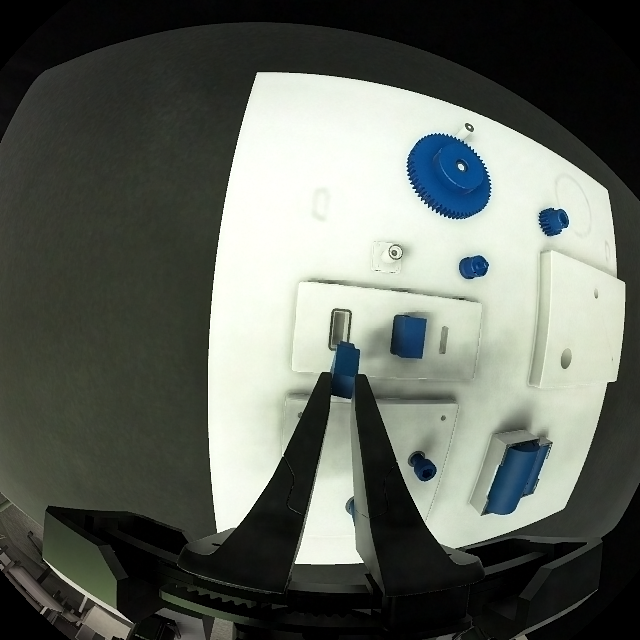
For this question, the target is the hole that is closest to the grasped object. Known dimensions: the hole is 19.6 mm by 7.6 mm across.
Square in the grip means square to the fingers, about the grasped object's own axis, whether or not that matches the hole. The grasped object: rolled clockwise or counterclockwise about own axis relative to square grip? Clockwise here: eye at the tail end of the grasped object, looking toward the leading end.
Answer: Clockwise
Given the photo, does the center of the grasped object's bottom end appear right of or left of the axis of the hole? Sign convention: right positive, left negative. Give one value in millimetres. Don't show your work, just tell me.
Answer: -2.3
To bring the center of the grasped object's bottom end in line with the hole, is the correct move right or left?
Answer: Right
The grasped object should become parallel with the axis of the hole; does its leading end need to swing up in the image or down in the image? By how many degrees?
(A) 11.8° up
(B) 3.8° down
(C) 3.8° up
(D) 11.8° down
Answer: D
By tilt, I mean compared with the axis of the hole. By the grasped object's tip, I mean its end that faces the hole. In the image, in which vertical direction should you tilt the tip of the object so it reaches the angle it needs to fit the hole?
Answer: Down
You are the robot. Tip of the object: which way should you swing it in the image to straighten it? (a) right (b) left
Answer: b
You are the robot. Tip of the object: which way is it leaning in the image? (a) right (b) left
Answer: a
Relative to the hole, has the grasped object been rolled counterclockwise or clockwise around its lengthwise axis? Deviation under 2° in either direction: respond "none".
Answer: Clockwise
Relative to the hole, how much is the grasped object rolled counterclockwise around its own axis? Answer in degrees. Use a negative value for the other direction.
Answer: -8.0
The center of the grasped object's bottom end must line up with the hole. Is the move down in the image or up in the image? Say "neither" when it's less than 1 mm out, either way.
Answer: Up
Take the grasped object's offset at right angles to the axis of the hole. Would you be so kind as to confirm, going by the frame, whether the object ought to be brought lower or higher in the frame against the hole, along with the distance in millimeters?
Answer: Higher, 11.8 mm
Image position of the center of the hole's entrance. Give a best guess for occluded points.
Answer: (340,330)
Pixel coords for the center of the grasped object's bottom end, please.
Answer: (342,360)
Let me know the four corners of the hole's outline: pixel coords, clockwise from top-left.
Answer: (334,311), (348,312), (345,348), (331,347)
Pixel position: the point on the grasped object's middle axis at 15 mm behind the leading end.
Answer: (342,374)
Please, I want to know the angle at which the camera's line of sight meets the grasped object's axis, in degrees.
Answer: 22.9°
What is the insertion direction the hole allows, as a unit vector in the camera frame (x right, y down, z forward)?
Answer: [-0.06, -0.05, 1.00]
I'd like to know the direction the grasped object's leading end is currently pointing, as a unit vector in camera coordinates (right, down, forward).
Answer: [0.07, -0.25, 0.96]
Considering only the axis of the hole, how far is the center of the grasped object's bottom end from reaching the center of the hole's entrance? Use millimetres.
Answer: Can't tell exactly when looking along the axis: roughly 13 to 29 mm. A look from the side would help.
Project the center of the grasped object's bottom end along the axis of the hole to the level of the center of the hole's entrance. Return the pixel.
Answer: (335,351)
